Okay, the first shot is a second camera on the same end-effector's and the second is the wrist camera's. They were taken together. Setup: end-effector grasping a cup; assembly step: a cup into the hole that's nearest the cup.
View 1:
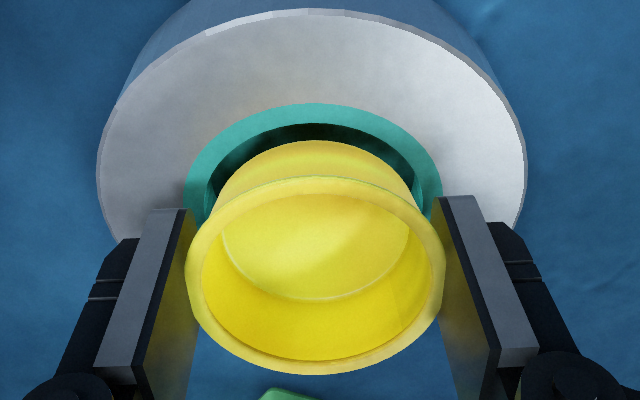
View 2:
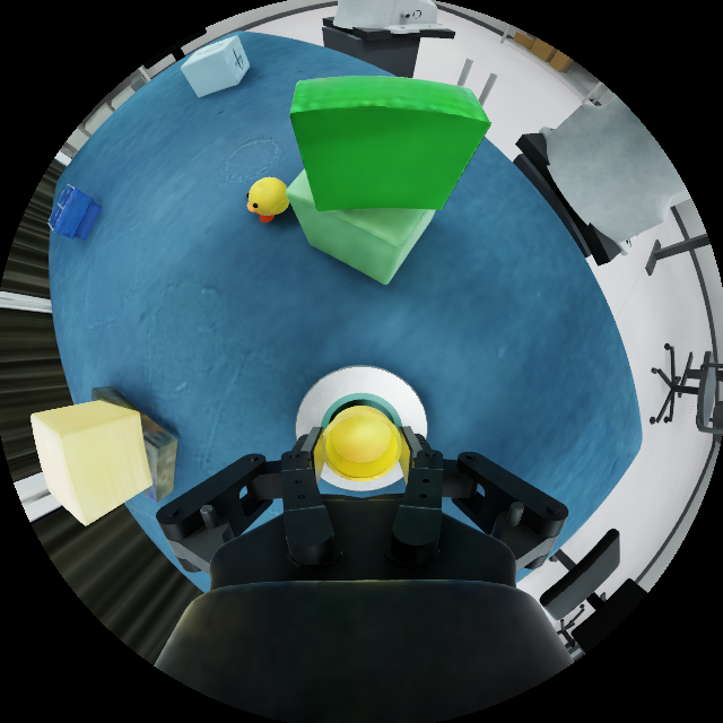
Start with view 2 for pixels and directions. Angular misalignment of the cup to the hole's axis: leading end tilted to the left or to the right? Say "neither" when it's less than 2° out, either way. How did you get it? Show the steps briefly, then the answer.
Leading end at (361, 435)
10 mm back along its center line: (361, 442)
If it were straight, that would be at (361, 440)
The difference has a component of 0.1 px to the left
At about 1.66 px/mm, that's 0.1 / 1.66 = 0.1 mm
Its tail end leans asin(0.1 / 10) = 1° that way, so its leading end points to the right
Final answer: neither
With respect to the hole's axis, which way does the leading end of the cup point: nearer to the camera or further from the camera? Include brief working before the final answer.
If it were straight, the cup would be seen about 18° from end-on
It's seen about 25° from end-on
Its tail end leans 25 - 18 = 7° further from the camera, so its leading end points nearer to the camera
Final answer: nearer
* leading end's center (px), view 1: (315, 227)
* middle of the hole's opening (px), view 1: (313, 214)
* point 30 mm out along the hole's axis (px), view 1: (316, 333)
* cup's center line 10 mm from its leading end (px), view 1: (315, 258)
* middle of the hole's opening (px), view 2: (361, 433)
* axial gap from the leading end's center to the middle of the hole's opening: 4.1 mm
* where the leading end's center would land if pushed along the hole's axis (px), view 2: (361, 433)
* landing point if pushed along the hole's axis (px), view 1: (314, 213)
